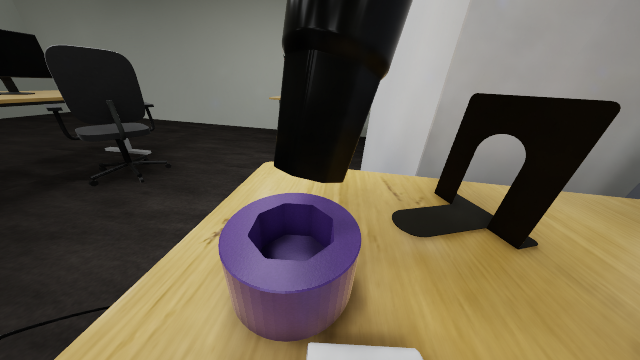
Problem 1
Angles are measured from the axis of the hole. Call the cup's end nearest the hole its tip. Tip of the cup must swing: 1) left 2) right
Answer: 2
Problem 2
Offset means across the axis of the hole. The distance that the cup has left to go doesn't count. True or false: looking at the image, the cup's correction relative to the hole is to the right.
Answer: False
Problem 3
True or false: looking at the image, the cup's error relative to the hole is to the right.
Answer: True
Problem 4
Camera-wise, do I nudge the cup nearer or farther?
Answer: nearer
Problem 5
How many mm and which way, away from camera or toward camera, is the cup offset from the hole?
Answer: 18 mm away from the camera.
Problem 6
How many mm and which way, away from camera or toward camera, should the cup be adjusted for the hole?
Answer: 18 mm toward the camera.
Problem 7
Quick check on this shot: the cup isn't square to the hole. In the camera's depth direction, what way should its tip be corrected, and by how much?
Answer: Away from the camera, 13°
